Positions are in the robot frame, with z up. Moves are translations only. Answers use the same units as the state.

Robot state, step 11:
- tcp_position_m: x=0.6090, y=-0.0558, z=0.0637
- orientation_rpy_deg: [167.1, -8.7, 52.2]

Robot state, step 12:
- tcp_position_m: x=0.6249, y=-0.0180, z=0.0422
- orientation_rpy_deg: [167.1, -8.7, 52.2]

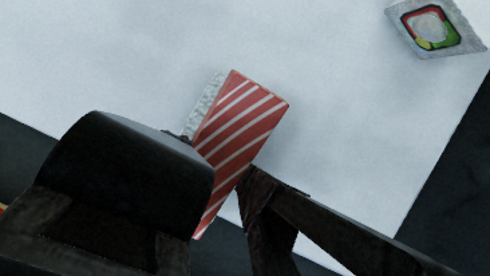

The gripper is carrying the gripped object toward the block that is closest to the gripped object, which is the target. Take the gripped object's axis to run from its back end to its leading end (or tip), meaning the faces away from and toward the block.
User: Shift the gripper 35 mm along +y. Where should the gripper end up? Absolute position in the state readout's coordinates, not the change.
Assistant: x=0.6249, y=0.0170, z=0.0422
